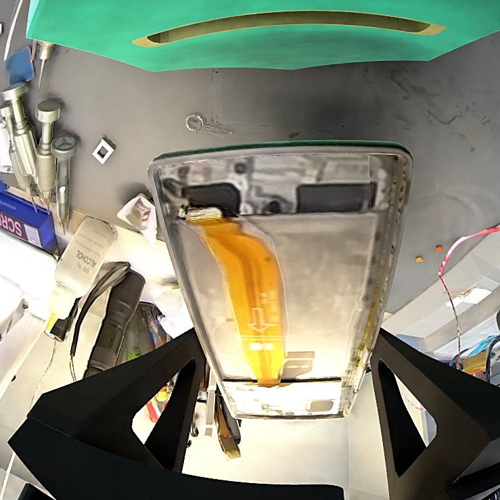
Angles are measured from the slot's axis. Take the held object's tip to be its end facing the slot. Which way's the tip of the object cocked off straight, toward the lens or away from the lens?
Toward
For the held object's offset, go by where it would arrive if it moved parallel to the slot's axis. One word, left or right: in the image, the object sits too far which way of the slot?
left
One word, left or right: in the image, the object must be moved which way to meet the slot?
right
